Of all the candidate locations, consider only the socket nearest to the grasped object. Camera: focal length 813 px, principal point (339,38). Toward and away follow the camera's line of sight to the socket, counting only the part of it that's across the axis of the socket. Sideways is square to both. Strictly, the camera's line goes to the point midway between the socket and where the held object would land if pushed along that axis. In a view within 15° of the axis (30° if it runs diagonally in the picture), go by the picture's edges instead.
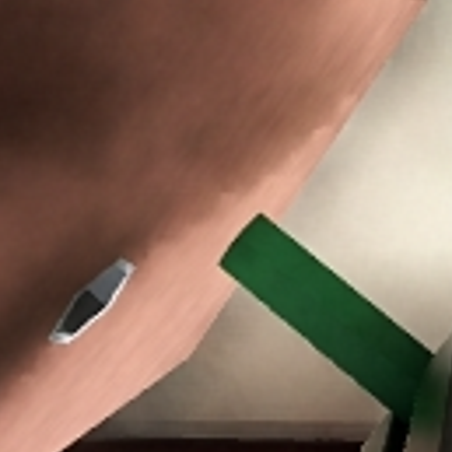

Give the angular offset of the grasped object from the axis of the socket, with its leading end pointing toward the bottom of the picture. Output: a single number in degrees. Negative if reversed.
1.1
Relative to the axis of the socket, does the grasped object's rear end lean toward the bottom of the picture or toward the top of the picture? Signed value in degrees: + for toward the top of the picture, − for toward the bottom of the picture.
1.1
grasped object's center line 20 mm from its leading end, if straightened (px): (389,368)
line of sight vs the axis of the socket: 72.7°
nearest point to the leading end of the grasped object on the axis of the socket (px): (137,343)
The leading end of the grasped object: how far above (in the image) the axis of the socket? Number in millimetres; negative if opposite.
14
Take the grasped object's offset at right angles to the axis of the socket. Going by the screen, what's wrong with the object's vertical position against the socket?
It's high
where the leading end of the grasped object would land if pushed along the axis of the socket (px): (197,203)
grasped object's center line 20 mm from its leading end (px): (390,365)
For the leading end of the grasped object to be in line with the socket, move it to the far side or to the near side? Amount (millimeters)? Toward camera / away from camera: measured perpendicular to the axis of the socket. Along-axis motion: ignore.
near side, 4 mm
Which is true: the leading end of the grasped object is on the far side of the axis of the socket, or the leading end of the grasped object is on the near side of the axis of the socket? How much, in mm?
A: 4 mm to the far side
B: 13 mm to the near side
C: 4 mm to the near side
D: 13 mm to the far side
A
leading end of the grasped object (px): (239,239)
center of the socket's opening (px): (93,301)
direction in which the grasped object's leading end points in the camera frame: [-0.78, -0.59, 0.18]
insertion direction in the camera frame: [-0.78, -0.57, 0.27]
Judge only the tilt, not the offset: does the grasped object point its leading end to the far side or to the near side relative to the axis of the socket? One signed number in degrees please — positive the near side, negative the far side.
5.3
